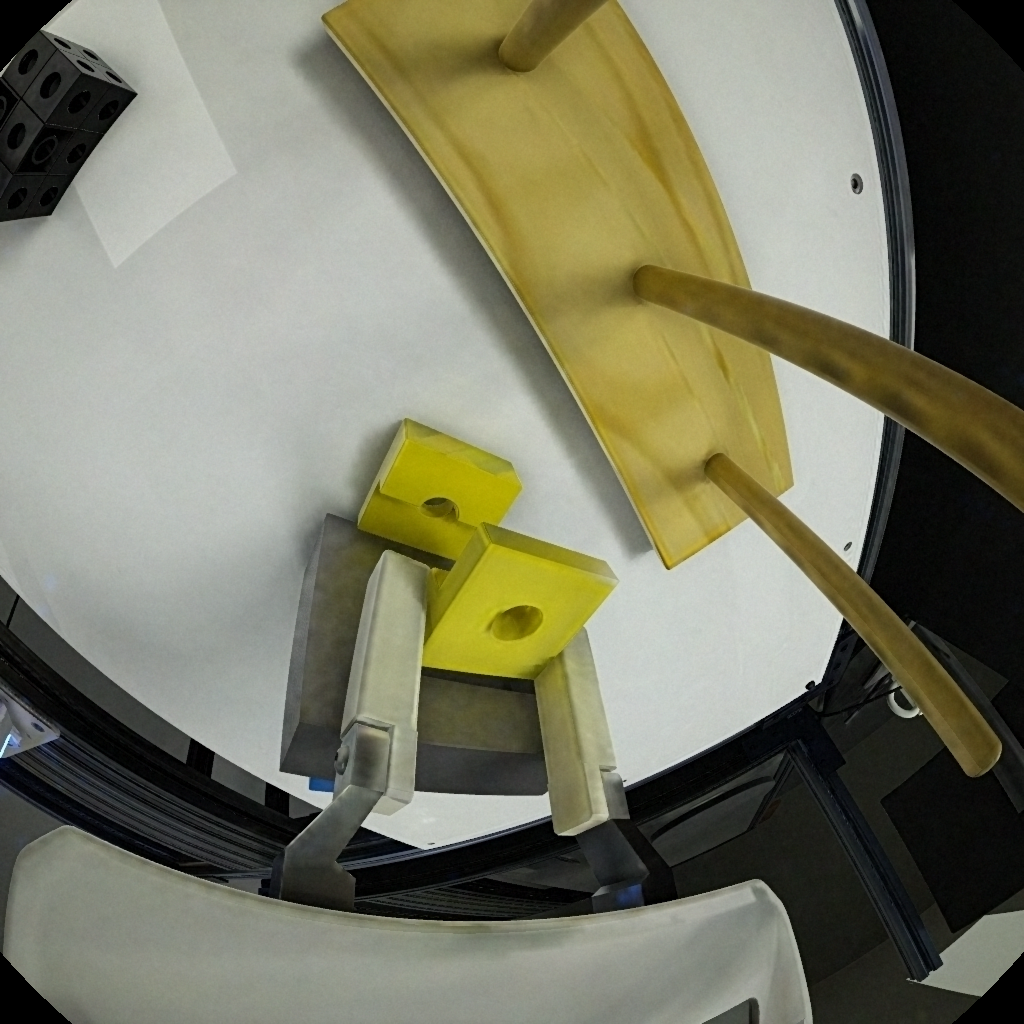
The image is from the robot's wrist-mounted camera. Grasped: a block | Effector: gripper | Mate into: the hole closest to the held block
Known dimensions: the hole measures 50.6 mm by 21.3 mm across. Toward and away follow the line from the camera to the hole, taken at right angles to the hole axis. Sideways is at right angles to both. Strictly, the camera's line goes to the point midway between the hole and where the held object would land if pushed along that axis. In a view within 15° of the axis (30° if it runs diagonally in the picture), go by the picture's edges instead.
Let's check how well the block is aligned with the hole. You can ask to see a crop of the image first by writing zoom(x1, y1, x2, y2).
zoom(310, 500, 560, 750)
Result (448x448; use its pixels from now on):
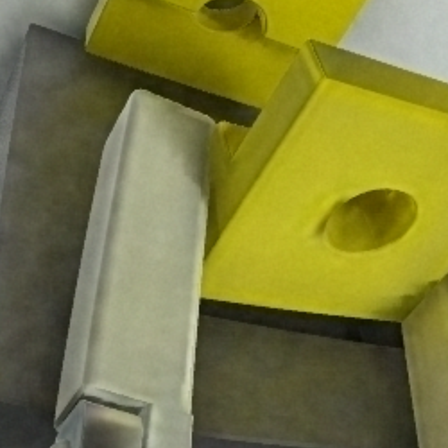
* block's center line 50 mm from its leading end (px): [428, 81]
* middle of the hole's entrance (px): [293, 292]
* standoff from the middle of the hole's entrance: 8.7 mm
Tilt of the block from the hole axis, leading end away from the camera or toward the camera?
toward
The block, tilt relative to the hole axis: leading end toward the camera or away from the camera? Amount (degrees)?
toward, 2 degrees
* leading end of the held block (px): [288, 271]
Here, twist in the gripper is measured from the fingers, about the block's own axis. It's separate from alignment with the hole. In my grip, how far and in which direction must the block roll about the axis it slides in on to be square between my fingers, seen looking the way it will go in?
11° clockwise
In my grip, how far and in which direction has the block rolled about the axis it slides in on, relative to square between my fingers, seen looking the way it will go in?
11° counterclockwise
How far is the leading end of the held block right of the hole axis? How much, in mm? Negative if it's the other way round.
-3.3
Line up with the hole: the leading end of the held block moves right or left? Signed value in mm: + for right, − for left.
+3.3
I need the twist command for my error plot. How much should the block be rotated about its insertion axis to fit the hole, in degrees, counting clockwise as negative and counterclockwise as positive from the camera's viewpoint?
-5°
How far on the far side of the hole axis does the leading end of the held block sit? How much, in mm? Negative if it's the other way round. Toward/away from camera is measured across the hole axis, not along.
-6.0
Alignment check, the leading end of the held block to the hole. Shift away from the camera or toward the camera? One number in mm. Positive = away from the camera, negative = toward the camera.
+6.0
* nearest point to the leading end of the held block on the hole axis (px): [313, 266]
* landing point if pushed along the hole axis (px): [268, 297]
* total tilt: 2 degrees
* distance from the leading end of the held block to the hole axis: 6.8 mm
